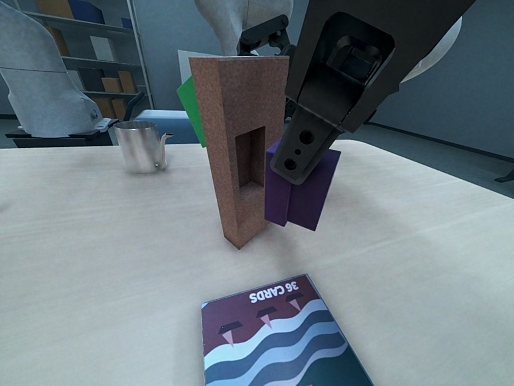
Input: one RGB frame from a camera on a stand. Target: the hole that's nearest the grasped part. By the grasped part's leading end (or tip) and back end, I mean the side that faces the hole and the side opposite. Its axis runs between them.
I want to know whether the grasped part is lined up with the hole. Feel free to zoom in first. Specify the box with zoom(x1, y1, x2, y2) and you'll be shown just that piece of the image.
zoom(160, 80, 320, 240)
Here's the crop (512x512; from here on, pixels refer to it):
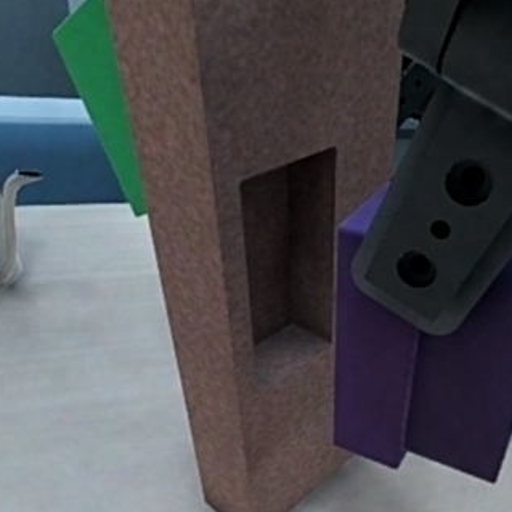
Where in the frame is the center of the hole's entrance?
[294, 278]
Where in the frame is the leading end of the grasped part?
[363, 317]
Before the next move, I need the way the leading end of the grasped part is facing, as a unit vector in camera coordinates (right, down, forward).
[-0.88, -0.30, 0.38]
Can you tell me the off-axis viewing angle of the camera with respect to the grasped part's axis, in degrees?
72
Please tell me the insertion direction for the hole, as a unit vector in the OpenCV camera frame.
[-0.74, -0.42, 0.53]
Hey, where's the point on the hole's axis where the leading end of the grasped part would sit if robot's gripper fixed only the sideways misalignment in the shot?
[369, 314]
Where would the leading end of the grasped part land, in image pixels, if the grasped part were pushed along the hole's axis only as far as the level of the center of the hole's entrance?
[288, 282]
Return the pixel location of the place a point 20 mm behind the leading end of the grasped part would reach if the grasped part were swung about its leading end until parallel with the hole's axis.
[433, 351]
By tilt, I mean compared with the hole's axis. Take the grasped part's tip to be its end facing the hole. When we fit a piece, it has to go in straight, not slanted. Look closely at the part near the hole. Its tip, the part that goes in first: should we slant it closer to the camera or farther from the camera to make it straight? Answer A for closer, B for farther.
B
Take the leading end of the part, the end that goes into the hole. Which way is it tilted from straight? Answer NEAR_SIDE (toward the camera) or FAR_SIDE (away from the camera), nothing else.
NEAR_SIDE
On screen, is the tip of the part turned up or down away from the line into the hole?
down
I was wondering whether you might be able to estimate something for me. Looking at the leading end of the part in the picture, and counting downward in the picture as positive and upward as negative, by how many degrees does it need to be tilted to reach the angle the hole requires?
-9°
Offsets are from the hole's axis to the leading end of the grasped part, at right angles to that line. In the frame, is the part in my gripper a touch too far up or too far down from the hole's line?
down
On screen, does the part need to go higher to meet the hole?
Yes
